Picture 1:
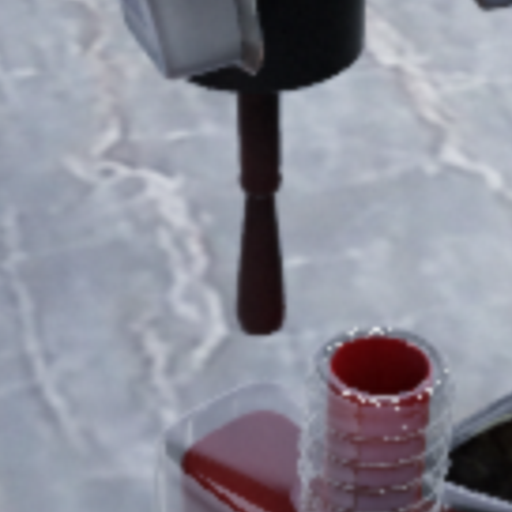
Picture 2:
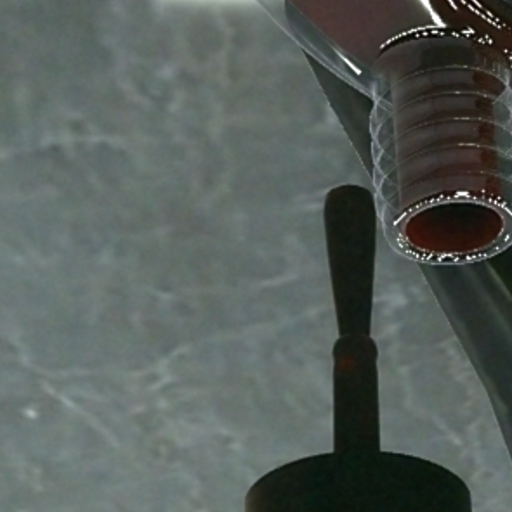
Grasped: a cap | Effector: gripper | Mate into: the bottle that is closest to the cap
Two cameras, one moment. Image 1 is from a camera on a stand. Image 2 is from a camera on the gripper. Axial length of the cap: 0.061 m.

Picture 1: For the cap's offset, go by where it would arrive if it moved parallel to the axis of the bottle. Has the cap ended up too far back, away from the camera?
Yes
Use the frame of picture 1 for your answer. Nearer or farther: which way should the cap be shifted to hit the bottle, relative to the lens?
Nearer
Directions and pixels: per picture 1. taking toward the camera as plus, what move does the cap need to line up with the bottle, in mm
+4 mm
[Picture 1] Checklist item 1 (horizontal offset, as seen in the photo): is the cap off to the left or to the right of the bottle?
Left
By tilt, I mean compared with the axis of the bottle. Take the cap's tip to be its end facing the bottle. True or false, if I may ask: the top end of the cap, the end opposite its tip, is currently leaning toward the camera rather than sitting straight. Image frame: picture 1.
False
